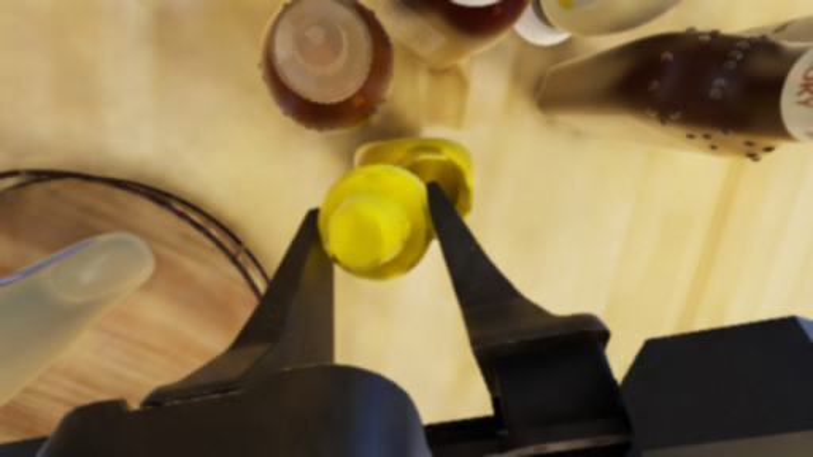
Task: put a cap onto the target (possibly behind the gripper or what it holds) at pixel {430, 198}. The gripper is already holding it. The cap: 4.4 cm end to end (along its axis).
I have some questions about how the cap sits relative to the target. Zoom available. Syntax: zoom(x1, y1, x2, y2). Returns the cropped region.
zoom(230, 50, 550, 370)
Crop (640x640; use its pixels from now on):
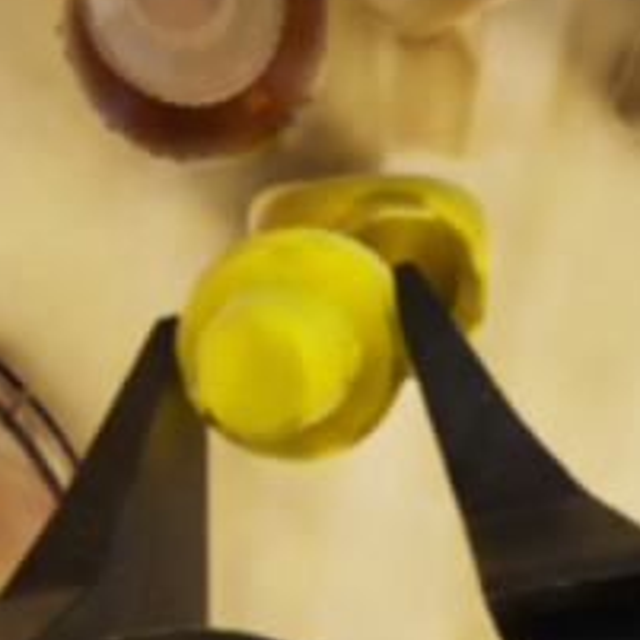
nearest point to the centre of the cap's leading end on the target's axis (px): x=408, y=303
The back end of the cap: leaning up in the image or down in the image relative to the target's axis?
up
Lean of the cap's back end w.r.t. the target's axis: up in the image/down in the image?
up
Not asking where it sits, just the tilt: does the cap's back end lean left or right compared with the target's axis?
left
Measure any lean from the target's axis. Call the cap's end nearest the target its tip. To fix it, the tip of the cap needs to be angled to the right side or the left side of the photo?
It needs to be angled to the left side.
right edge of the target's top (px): x=487, y=294
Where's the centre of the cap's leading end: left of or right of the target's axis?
left
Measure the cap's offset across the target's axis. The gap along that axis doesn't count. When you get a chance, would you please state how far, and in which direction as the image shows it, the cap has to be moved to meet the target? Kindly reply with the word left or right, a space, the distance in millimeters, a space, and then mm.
right 19.8 mm
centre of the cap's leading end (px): x=306, y=336
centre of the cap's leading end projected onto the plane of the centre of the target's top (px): x=303, y=328
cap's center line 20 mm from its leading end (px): x=285, y=352
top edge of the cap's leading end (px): x=306, y=227
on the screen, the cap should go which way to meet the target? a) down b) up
b
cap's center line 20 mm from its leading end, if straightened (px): x=315, y=363
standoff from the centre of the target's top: 0.0067 m
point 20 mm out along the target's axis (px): x=422, y=317
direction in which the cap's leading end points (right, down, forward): [0.12, -0.16, 0.98]
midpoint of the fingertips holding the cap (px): x=281, y=308
